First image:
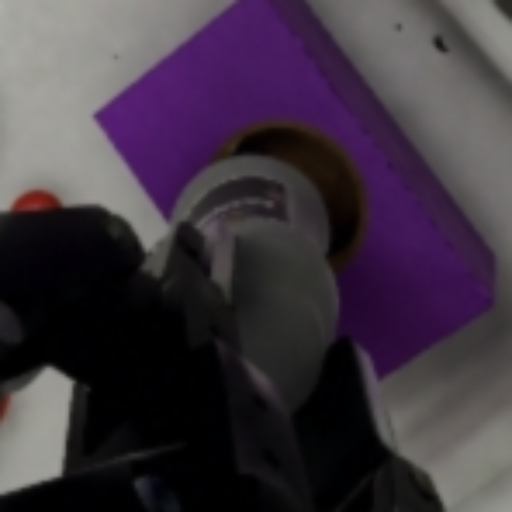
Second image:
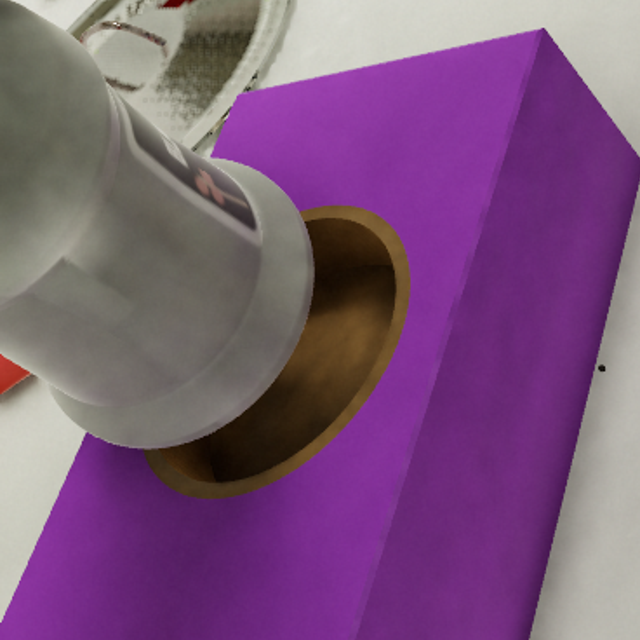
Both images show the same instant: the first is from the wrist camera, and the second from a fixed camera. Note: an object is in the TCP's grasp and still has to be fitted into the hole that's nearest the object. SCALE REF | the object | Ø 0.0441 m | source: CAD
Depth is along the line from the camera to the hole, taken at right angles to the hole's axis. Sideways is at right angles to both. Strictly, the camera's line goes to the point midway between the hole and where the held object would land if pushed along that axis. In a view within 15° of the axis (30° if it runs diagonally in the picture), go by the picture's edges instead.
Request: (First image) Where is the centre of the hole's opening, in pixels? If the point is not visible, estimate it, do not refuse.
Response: [283, 204]
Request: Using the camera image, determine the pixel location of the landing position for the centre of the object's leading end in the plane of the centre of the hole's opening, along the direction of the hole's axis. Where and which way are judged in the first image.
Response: [261, 218]
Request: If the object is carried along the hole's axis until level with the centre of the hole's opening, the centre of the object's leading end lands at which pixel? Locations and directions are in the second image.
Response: [233, 343]
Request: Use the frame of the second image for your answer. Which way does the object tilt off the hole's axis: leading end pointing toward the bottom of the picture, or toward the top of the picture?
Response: Up
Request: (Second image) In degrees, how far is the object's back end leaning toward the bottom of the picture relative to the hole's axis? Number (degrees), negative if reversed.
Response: 3
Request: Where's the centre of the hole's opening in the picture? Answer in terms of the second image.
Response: [269, 343]
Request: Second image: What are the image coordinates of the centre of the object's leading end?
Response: [180, 303]
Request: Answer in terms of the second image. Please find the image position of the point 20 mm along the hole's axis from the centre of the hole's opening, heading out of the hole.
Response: [178, 270]
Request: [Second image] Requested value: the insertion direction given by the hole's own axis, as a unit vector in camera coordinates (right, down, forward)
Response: [0.48, 0.54, 0.69]
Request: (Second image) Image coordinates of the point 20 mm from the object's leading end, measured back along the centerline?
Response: [97, 249]
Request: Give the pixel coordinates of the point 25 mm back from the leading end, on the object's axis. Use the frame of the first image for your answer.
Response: [250, 268]
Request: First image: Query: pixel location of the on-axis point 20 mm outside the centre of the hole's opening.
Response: [263, 228]
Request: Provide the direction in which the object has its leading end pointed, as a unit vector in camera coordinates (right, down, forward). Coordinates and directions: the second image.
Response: [0.30, 0.38, 0.88]
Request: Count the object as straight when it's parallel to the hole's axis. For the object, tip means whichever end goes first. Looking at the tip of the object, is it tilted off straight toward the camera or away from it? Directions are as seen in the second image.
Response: Away
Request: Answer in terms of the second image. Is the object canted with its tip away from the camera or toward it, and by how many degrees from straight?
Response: Tip away from the camera, 17°
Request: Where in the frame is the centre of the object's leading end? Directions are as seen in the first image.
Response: [249, 232]
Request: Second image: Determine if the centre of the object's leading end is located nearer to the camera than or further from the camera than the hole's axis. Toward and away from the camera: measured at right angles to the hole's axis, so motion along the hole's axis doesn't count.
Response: Further
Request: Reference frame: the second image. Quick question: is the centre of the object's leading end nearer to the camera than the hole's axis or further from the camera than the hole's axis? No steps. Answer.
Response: Further
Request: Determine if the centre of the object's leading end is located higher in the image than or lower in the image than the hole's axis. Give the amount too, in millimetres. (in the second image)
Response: Lower, 3 mm
